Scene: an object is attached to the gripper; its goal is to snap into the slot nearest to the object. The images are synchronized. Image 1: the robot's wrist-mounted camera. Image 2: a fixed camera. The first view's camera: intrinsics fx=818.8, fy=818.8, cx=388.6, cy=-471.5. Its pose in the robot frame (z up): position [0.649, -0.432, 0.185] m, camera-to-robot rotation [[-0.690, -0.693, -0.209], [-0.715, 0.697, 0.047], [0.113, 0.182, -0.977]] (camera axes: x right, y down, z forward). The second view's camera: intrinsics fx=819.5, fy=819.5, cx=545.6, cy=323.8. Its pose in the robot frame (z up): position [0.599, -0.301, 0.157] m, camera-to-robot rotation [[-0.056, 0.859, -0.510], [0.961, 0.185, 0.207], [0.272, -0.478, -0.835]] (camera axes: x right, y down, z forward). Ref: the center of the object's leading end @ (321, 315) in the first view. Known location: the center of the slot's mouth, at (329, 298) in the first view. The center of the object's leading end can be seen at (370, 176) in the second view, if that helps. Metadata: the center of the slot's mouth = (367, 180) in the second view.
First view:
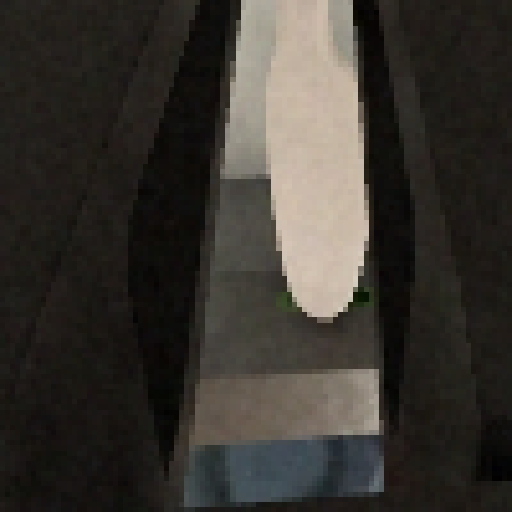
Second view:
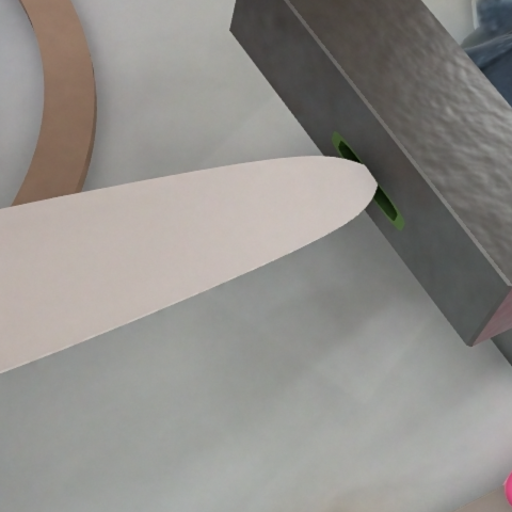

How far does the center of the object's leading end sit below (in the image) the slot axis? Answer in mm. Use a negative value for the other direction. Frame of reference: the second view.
-0.6
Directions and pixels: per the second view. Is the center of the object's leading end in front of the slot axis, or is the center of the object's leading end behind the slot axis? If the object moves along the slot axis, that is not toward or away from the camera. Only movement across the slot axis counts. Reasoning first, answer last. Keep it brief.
The second view: leading end at (370, 176), slot at (367, 180)
The first view: leading end at (321, 315), slot at (329, 298)
Let g be the gap along the axis, d the offset away from the second view's camera, and s the offset downward in the second view
s ≈ -0.6 mm
In the second view it looks -0.6 mm out along the axis: 0.82 g + 0.57 d = -0.6
In the first view it looks -2.6 mm out along the axis: 0.4 g + 0.82 d + 0.41 s = -2.6
Solving: g = 1.9 mm, d = -3.8 mm
Final answer: in front
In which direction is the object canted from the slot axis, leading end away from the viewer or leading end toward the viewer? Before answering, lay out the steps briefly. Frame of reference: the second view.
If it were straight, the object would be seen about 55° from end-on
It's seen about 53° from end-on
Its back end leans 55 - 53 = 2° toward the viewer, so its leading end points away from the viewer
Final answer: away
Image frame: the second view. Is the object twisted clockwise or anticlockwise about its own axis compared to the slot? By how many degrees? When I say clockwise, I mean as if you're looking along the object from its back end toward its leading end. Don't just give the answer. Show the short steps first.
Across its leading end, its midline runs from (358, 159) to (381, 192)
Matched to the slot, that would run from (357, 161) to (382, 190)
So it's rolled about 8° clockwise
Final answer: clockwise, 8 deg
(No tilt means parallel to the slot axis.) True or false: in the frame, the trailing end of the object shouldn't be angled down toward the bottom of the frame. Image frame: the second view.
True
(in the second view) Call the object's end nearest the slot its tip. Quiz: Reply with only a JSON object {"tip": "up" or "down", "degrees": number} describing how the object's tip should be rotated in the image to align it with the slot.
{"tip": "down", "degrees": 2}
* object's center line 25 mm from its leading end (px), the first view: (321, 245)
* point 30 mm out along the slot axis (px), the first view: (338, 212)
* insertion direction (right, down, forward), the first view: [-0.09, 0.91, 0.40]
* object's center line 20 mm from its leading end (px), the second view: (259, 209)
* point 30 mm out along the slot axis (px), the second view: (190, 224)
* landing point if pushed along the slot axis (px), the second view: (379, 173)
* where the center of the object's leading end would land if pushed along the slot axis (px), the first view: (320, 320)
